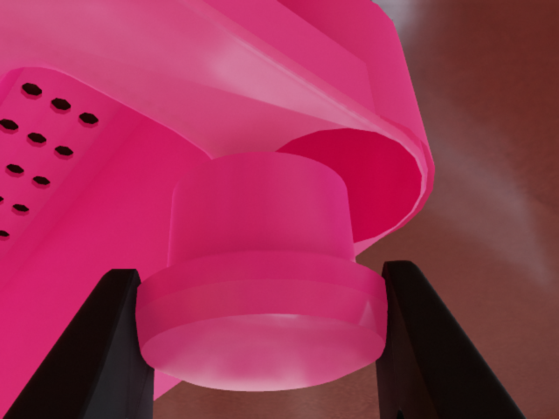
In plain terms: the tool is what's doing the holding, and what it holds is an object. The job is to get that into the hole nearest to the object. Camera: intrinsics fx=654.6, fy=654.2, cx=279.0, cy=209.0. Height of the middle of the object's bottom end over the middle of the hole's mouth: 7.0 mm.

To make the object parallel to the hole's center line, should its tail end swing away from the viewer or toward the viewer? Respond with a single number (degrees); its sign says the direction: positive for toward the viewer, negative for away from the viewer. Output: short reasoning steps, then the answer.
If it were straight, the object would be seen about 47° from end-on
It's seen about 60° from end-on
Its tail end leans 60 - 47 = 13° away from the viewer, so its leading end points toward the viewer
So: +13

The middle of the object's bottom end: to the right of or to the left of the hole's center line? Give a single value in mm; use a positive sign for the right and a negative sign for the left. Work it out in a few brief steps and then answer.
Leading end at [260, 200], hole at [337, 192]
Gap along the axis ≈ 7.0 mm
Pushed straight in, it lands at [259, 161]
Its miss has a component of 74.8 px to the left
Scale that way ≈ 7.27 px/mm
Offset = 74.8 / 7.27 = 10.3 mm
So: -10.3

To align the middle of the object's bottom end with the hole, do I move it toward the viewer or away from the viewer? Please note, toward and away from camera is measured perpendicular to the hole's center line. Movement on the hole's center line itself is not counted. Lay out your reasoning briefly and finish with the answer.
Leading end at [260, 200], hole at [337, 192]
Gap along the axis ≈ 7.0 mm
Pushed straight in, it lands at [259, 161]
Its miss has a component of 36.4 px toward the viewer
Scale that way ≈ 5.09 px/mm
Offset = 36.4 / 5.09 = 7.2 mm
So: Away

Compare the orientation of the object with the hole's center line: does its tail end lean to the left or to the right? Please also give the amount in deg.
Left, 1 degree
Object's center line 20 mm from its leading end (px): [263, 355]
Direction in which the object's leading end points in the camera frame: [-0.03, -0.88, 0.48]
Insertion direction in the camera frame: [-0.03, -0.75, 0.67]
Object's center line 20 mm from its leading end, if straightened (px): [263, 338]
